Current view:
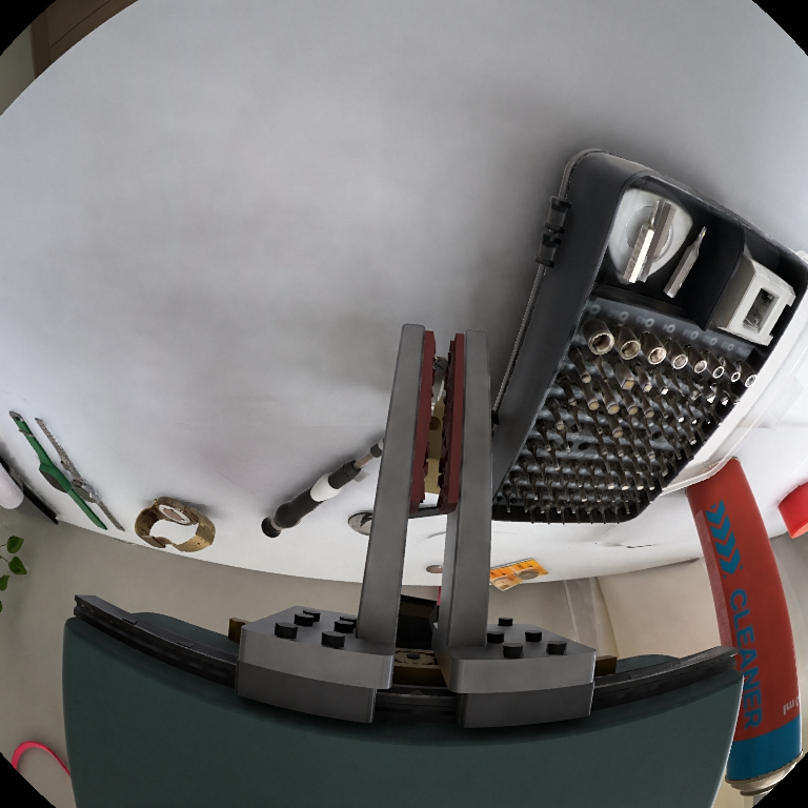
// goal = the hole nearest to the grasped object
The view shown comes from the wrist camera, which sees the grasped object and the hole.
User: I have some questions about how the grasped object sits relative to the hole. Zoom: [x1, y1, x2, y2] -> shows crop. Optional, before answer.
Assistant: [380, 340, 500, 460]
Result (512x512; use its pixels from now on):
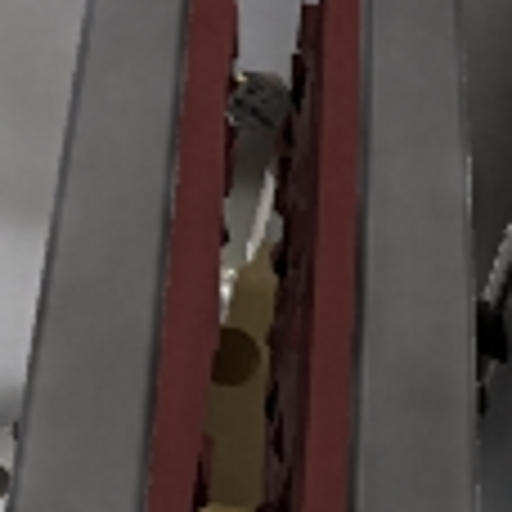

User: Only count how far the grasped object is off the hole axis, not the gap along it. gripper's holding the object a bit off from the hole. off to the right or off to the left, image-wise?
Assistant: to the left

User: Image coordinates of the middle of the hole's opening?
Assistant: [227, 356]

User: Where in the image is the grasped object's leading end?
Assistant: [213, 305]

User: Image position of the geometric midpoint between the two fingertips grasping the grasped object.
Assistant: [264, 42]

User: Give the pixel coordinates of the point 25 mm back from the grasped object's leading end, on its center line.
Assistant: [257, 105]

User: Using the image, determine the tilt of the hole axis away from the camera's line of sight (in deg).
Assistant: 29°

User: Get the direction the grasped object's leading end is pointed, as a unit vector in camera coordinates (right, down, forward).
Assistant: [-0.05, 0.50, 0.87]

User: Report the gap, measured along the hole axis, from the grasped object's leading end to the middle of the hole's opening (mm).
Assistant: 8 mm

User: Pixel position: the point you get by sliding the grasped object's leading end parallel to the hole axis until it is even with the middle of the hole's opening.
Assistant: [197, 351]
